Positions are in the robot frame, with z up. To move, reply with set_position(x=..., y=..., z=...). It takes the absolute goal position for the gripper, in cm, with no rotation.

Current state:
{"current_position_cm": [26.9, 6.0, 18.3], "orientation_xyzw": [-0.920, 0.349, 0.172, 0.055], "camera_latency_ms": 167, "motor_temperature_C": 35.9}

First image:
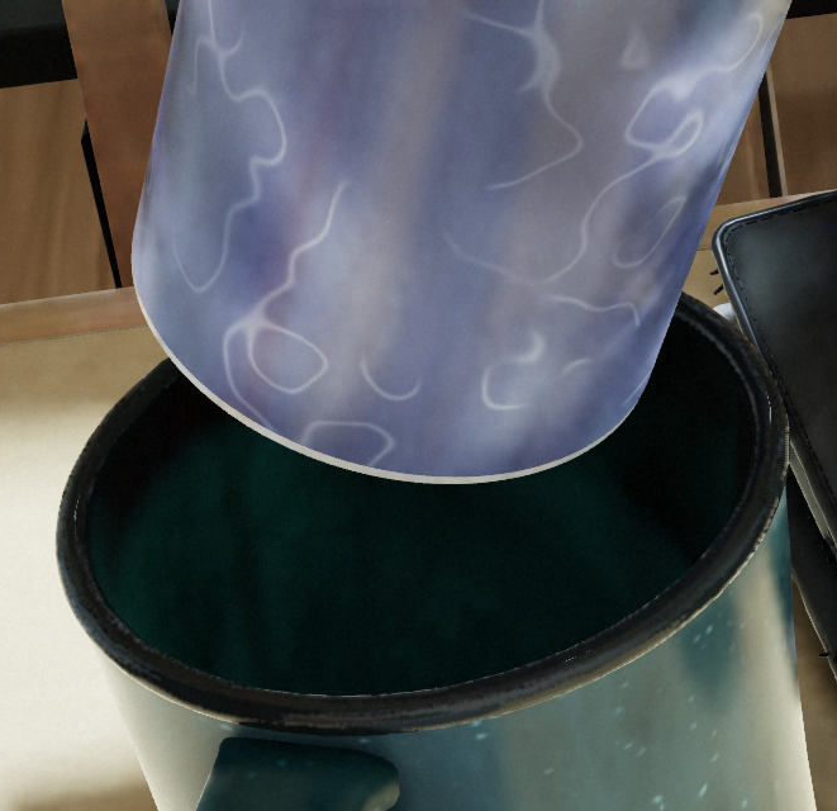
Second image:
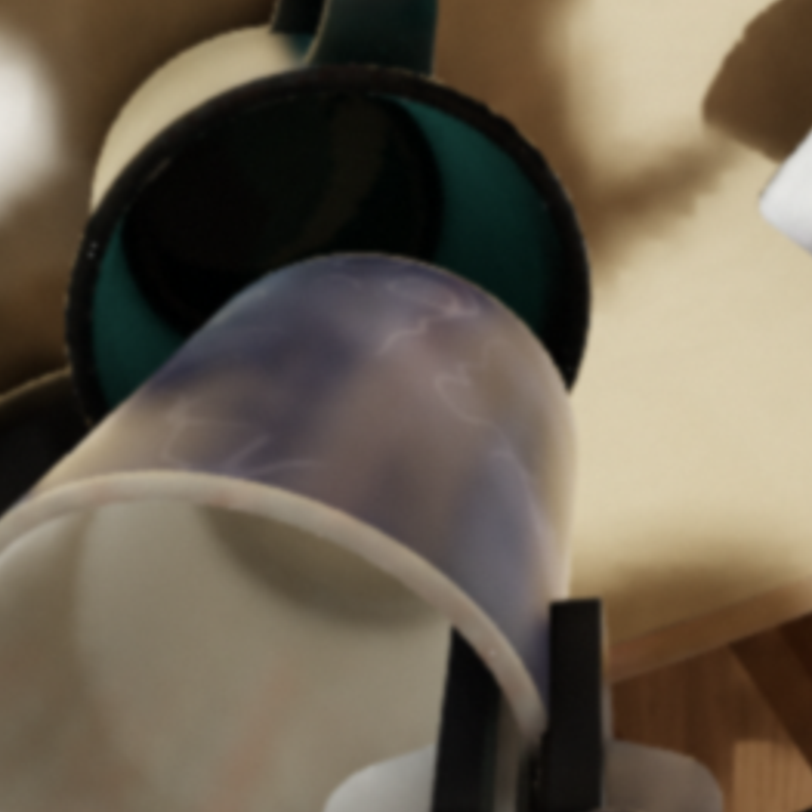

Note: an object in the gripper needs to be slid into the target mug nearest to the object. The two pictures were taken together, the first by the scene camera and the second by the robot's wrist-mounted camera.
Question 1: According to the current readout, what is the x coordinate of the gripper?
26.9 cm

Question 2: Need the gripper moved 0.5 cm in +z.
set_position(x=26.9, y=6.0, z=18.8)
